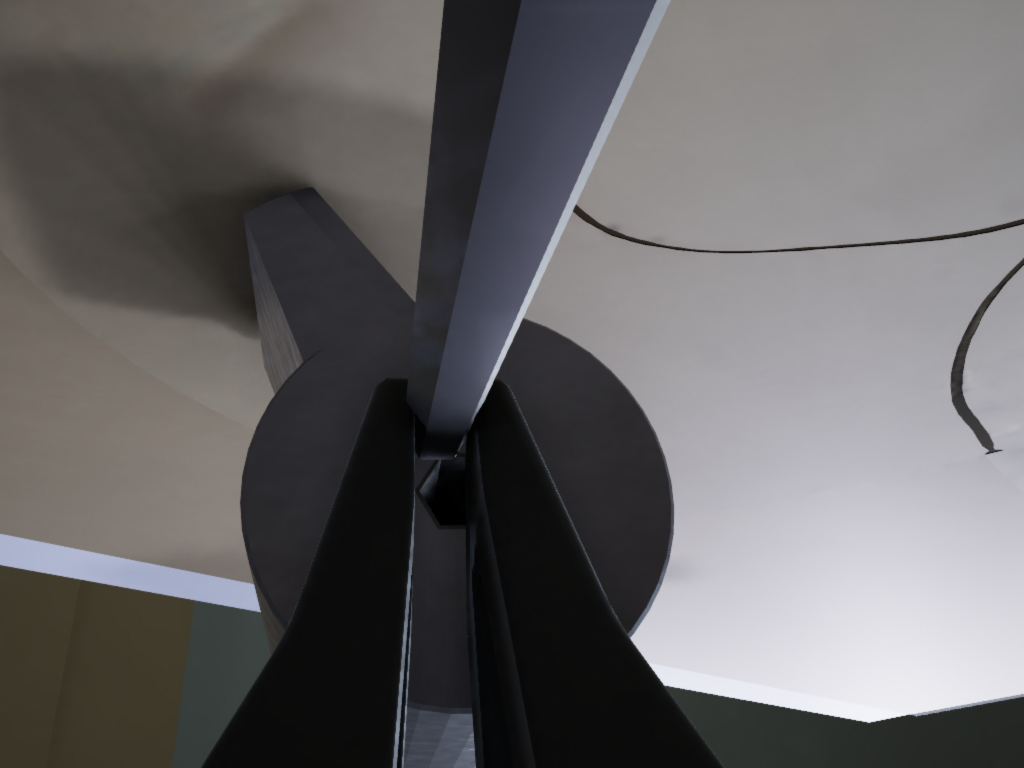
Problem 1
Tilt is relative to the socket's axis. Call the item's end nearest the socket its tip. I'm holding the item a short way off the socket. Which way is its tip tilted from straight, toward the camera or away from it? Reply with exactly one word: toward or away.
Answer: away

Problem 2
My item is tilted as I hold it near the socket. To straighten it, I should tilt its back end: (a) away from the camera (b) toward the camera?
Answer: a

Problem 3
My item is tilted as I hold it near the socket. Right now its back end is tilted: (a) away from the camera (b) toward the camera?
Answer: b

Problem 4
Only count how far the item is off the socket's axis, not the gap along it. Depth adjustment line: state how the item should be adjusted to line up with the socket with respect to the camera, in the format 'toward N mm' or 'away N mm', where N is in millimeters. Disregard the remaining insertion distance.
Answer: away 5.6 mm

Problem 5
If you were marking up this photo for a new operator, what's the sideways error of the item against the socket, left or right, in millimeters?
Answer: Left, 4.4 mm
